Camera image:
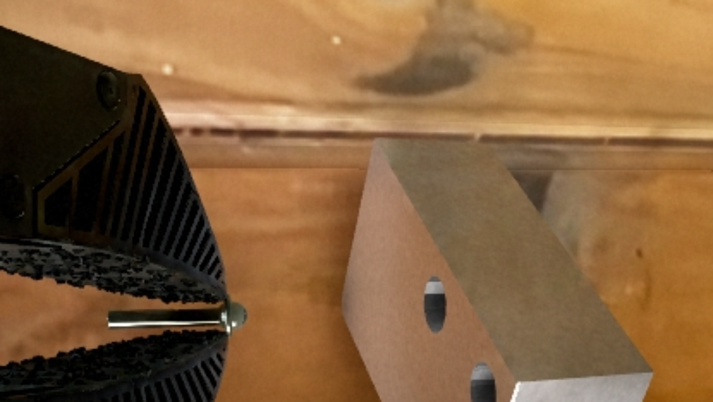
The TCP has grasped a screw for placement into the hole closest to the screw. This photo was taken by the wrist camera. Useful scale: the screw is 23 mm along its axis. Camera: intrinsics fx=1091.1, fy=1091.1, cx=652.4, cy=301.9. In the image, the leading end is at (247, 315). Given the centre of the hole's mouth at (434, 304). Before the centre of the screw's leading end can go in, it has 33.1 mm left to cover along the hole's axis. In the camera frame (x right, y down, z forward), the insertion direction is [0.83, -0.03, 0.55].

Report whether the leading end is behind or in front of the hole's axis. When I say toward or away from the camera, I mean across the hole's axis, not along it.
behind

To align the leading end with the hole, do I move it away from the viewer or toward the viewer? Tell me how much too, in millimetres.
toward, 7 mm

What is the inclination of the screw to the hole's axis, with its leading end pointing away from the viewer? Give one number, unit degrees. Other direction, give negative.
-12

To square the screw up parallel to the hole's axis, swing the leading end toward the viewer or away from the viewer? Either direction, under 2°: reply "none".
away

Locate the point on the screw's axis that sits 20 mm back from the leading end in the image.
(125, 319)

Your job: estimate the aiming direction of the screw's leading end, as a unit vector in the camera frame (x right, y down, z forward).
[0.93, -0.03, 0.37]

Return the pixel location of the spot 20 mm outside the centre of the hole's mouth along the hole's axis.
(331, 307)

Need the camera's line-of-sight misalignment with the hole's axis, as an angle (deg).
68°

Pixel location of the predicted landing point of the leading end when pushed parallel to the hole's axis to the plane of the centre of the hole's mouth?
(420, 309)

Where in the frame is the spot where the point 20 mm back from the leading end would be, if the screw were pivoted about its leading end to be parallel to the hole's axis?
(126, 319)
